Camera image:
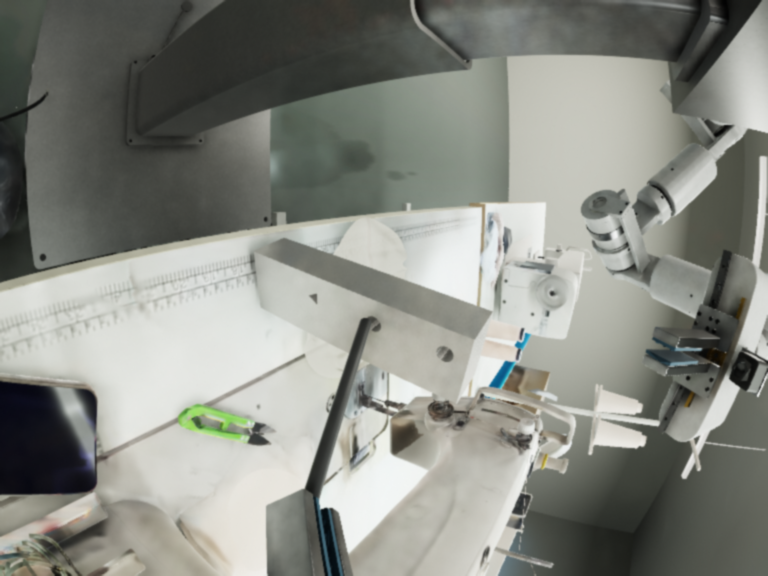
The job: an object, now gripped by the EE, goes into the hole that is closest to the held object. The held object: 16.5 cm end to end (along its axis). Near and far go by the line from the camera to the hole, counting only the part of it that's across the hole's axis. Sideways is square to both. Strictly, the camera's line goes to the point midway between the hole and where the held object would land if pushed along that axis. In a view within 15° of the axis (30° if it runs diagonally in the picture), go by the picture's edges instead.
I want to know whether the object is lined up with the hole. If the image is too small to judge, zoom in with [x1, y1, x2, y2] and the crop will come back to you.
[310, 270, 410, 370]
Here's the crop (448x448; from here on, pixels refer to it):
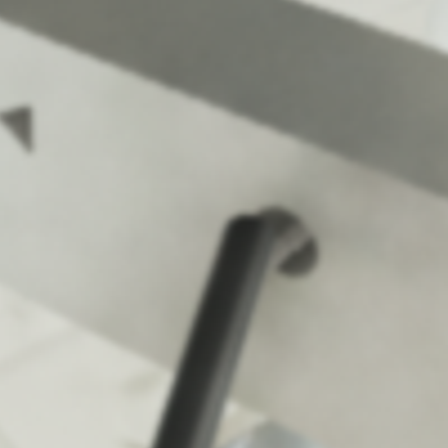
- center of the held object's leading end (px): (250, 234)
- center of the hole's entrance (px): (284, 242)
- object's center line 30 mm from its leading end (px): (200, 390)
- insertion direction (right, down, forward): [0.53, -0.40, 0.75]
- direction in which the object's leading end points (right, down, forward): [0.16, -0.56, 0.81]
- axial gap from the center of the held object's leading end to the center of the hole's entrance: 2.3 mm
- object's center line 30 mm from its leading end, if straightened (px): (112, 346)
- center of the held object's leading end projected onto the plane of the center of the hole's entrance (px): (259, 226)
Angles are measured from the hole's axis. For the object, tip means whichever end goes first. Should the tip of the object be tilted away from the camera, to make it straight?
No
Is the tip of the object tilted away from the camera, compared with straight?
Yes
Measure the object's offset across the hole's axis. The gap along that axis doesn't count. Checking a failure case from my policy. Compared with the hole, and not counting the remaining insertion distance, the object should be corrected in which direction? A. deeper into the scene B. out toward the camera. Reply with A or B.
B
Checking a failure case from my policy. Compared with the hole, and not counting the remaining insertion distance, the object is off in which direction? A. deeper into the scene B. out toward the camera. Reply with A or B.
A
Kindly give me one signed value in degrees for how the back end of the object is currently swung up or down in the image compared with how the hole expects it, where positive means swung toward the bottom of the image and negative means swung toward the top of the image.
+21°
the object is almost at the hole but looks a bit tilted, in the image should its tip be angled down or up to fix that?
its tip should be angled down.
